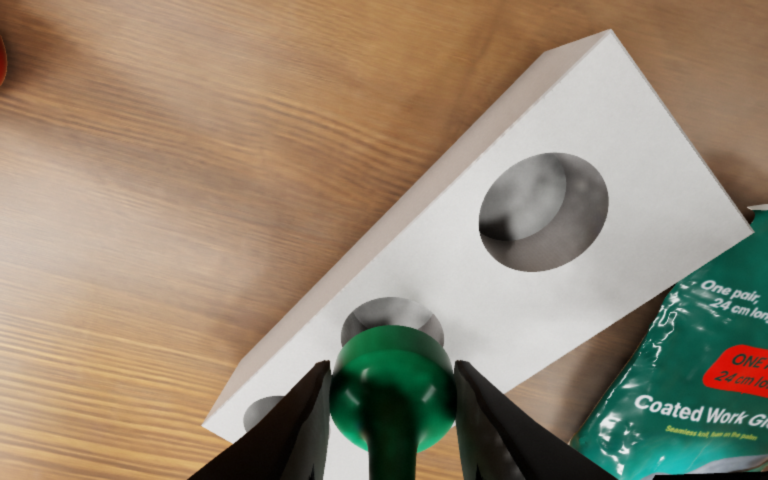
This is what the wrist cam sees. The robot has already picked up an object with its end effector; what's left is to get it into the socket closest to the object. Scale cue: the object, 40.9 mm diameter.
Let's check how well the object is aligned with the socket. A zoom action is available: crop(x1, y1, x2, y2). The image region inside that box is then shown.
crop(210, 150, 540, 480)
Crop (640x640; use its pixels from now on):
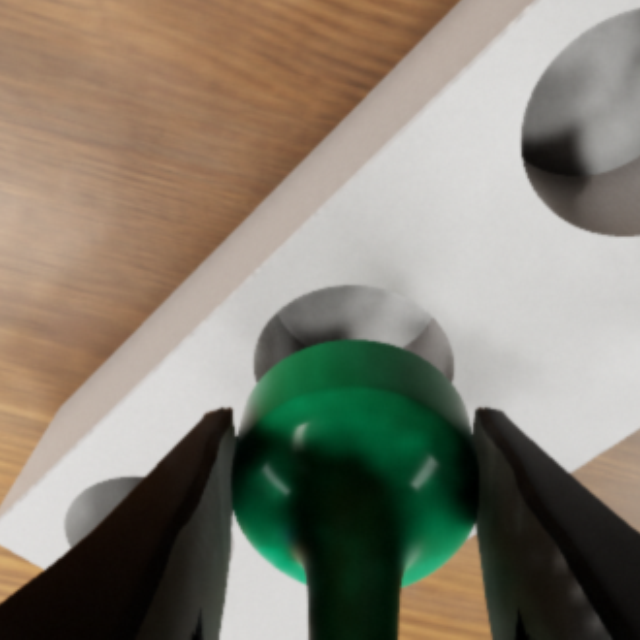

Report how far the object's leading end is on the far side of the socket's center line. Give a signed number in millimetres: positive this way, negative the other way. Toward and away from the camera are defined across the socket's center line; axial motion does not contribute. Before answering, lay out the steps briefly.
Leading end at (355, 438), socket at (353, 370)
Gap along the axis ≈ 19.8 mm
Pushed straight in, it lands at (356, 363)
Its miss has a component of 6.7 px to the near side
Scale that way ≈ 3.83 px/mm
Offset = 6.7 / 3.83 = 1.7 mm
Answer: -1.7

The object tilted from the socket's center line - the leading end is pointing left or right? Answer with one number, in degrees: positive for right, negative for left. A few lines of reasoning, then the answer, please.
Leading end at (355, 438)
30 mm back along its center line: (354, 600)
If it were straight, that would be at (352, 615)
The difference has a component of 1.8 px right
At about 7.55 px/mm, that's 1.8 / 7.55 = 0.2 mm
Its rear end leans asin(0.2 / 30) = 0° that way
Answer: 0

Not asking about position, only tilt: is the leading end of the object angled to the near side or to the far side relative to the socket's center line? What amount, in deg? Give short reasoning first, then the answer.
Leading end at (355, 438)
30 mm back along its center line: (354, 600)
If it were straight, that would be at (352, 615)
The difference has a component of 13.7 px to the near side
At about 4.84 px/mm, that's 13.7 / 4.84 = 2.8 mm
Its rear end leans asin(2.8 / 30) = 5° that way, so its leading end points to the far side
Answer: far side, 5°

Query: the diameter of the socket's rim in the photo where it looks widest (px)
200 px

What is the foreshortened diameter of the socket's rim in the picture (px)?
159 px

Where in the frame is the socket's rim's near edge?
(354, 285)

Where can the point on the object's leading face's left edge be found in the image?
(240, 435)

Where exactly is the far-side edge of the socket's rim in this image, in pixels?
(352, 444)

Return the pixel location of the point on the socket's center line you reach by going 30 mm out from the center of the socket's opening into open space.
(350, 495)

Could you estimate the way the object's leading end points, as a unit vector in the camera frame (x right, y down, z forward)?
[0.03, -0.31, 0.95]

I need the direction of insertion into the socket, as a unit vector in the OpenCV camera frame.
[0.04, -0.39, 0.92]

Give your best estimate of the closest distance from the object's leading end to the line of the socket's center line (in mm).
1.8 mm
